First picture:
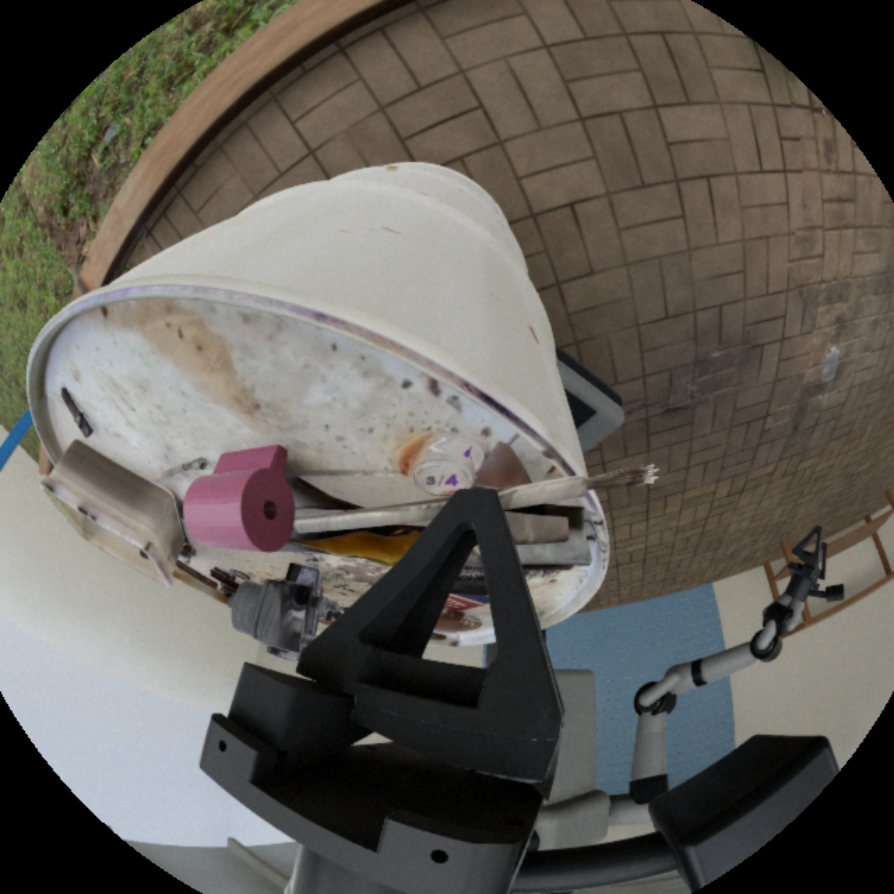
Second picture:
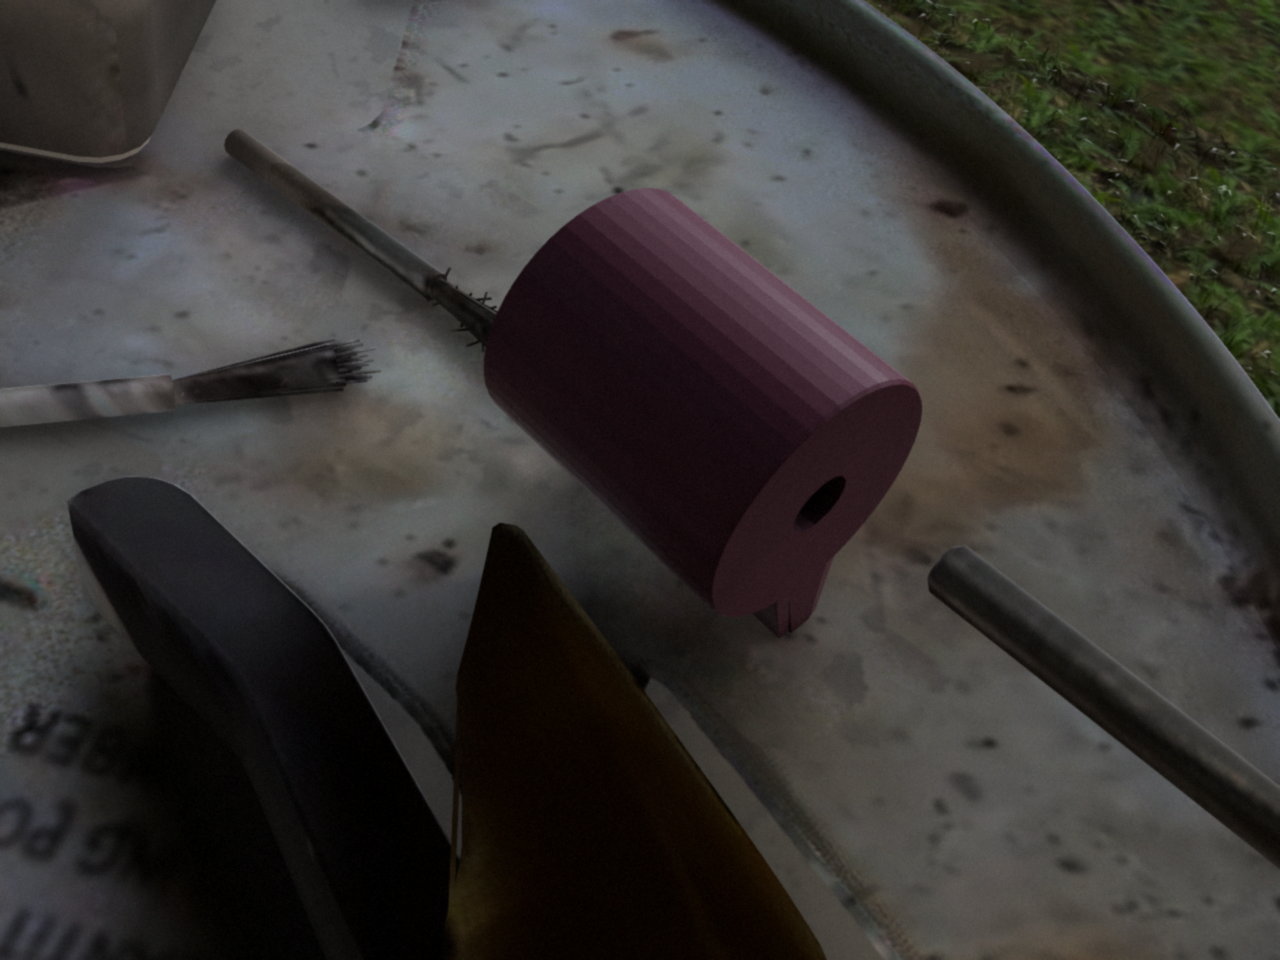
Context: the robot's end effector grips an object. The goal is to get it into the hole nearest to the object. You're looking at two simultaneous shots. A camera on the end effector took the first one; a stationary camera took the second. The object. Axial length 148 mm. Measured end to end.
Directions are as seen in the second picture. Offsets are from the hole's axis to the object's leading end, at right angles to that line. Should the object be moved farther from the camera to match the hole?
Yes
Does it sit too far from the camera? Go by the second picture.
No.
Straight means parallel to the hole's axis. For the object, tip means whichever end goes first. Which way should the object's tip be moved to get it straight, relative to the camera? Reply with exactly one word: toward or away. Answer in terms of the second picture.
away
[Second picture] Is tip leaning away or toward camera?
toward
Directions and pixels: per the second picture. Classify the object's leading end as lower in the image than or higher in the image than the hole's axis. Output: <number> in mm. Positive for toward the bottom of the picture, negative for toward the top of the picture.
-4.5
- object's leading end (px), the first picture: (297, 524)
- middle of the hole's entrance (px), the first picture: (270, 510)
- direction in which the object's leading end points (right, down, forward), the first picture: [-0.96, 0.17, 0.24]
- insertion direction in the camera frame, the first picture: [-0.97, 0.11, 0.23]
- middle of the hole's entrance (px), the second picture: (819, 504)
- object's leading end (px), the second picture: (940, 562)
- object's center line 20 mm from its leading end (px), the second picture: (1066, 667)
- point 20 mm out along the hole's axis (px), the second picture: (929, 599)
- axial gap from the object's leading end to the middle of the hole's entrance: 19.5 mm
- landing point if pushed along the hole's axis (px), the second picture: (829, 468)
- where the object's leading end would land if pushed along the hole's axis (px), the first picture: (266, 524)
